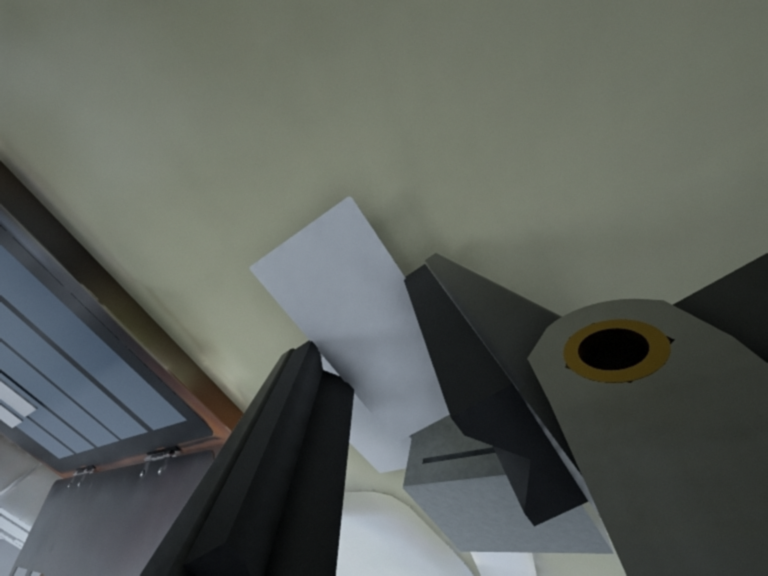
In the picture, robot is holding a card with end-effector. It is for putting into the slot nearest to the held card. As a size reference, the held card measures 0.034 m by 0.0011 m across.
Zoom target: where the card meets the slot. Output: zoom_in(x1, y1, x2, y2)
zoom_in(200, 206, 570, 576)
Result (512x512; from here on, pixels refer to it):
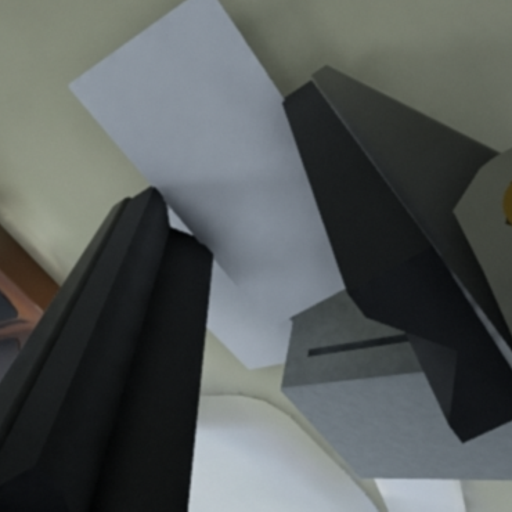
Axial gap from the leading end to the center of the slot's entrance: 16 mm
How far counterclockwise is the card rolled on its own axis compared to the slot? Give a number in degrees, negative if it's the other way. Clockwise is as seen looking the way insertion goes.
18.8
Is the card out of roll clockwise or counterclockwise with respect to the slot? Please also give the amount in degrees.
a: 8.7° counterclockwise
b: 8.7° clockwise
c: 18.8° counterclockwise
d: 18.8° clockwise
c
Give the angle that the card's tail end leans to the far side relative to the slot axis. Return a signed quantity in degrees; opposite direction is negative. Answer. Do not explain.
-0.6
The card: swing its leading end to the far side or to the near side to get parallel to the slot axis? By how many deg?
Near side, 0.6°
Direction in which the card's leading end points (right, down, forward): [0.55, 0.79, 0.27]
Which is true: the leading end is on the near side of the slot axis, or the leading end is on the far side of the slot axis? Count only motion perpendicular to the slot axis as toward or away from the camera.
Far side
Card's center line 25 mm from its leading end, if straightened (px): (273, 221)
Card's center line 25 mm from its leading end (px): (274, 220)
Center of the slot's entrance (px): (368, 343)
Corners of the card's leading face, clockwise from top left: (271, 323), (391, 259), (393, 262), (271, 327)
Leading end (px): (330, 294)
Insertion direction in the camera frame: [0.56, 0.78, 0.26]
